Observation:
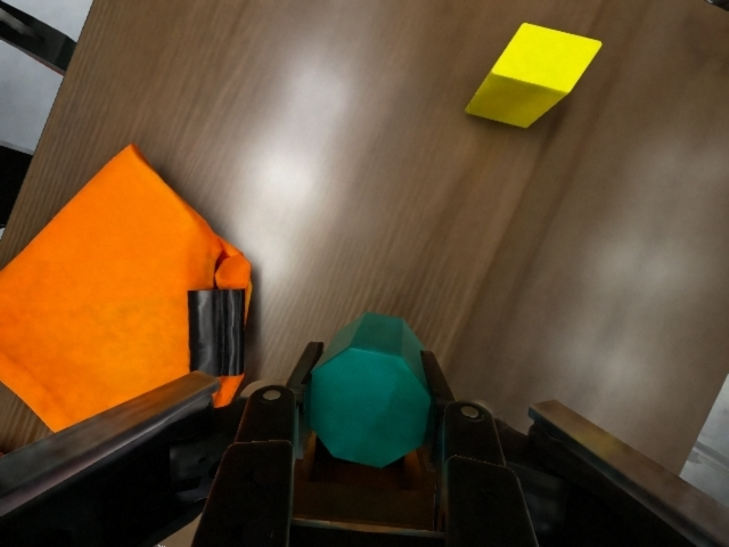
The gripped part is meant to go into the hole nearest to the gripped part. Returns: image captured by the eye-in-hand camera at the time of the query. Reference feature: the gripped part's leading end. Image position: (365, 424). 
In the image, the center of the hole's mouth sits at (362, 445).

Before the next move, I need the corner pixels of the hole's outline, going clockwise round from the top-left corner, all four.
(318, 413), (408, 421), (426, 492), (296, 480)
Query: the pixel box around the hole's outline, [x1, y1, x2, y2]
[296, 413, 426, 492]
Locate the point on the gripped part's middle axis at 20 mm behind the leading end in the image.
(373, 375)
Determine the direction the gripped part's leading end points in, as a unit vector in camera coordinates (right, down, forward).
[-0.14, 0.98, 0.16]
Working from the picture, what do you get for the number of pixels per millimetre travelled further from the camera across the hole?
1.5
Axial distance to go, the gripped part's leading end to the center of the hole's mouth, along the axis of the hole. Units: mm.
11.2 mm
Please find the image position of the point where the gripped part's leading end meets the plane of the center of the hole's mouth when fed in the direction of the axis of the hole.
(362, 453)
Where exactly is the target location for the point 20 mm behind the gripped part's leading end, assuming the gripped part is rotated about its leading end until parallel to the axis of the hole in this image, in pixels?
(370, 371)
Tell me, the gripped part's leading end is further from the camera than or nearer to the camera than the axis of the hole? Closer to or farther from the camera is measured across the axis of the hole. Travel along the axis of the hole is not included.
Nearer
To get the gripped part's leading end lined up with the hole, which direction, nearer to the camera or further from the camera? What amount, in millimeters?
4.9 mm further
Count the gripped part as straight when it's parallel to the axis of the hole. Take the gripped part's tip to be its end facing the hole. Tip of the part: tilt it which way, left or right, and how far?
3° to the right
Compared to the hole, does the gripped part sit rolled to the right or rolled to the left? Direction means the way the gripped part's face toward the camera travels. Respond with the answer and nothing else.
Left
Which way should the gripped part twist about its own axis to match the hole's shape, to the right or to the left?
Right
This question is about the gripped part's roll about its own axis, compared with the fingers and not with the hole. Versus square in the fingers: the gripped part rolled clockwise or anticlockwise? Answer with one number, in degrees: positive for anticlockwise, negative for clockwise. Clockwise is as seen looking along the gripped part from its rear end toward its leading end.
-6
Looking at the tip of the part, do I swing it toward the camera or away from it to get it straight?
Toward
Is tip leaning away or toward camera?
away
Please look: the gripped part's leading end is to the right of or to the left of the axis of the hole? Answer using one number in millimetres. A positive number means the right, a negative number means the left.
0.4
